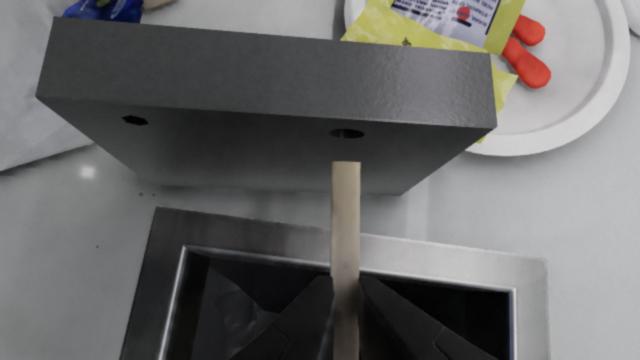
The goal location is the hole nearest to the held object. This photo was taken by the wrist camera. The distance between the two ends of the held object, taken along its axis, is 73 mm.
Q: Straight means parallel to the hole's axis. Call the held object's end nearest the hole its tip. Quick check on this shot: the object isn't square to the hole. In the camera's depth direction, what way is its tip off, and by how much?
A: Toward the camera, 14°
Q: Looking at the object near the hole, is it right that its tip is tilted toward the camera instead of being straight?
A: Yes
